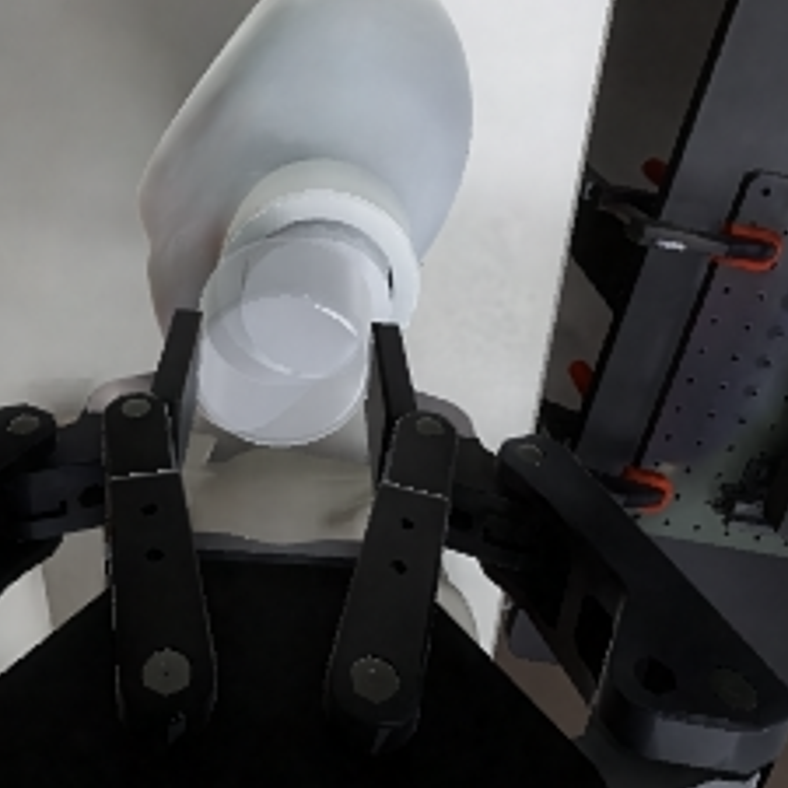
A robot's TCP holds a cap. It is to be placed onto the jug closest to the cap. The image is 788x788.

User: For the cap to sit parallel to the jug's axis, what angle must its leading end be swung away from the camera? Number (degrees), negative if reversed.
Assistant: 4
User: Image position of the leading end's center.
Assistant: [286, 314]
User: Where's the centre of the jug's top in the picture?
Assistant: [316, 308]
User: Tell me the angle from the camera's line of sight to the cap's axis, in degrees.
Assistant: 31
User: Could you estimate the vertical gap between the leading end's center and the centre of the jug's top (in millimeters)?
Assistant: 3.3
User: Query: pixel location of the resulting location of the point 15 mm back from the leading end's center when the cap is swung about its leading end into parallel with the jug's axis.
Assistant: [284, 342]
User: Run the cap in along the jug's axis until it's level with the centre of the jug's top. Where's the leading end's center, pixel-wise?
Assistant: [286, 308]
